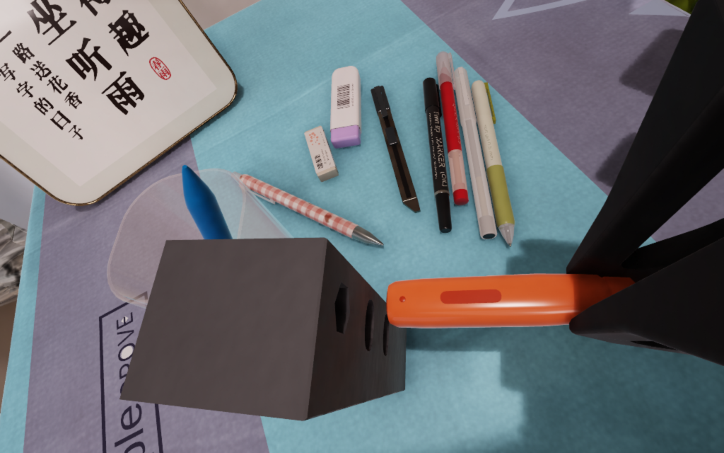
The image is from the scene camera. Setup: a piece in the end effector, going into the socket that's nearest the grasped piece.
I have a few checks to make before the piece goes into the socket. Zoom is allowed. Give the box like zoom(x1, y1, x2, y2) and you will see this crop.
zoom(330, 190, 580, 440)
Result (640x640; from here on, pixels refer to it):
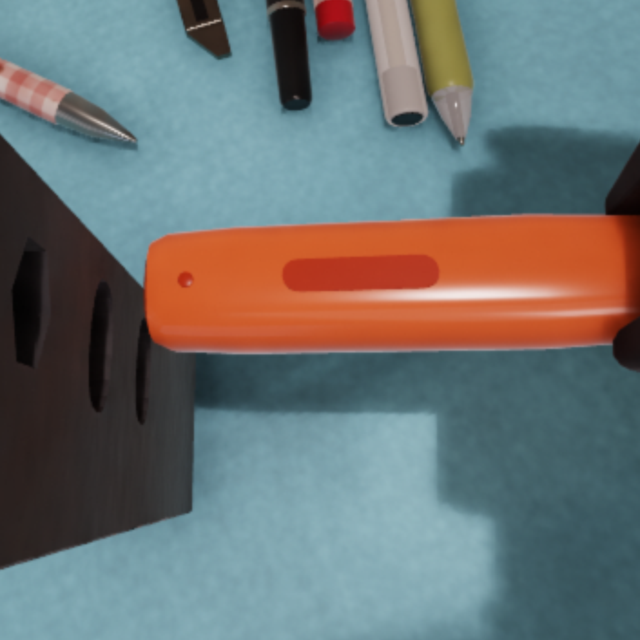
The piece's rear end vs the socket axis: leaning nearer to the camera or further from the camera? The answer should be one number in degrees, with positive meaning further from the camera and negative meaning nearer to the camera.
-3
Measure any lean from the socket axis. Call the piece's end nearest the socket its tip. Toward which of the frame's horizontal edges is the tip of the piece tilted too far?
Toward the bottom edge
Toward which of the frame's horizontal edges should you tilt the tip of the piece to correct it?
Toward the top edge
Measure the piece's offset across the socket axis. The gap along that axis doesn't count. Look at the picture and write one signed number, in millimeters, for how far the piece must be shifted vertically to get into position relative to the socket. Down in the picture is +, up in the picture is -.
+7 mm
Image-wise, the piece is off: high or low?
High
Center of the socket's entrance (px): [101, 345]
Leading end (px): [149, 292]
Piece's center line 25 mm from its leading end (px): [343, 286]
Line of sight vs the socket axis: 77°
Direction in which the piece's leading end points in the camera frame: [-0.96, 0.09, 0.28]
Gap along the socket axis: 6 mm
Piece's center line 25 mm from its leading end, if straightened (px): [344, 298]
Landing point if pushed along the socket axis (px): [106, 291]
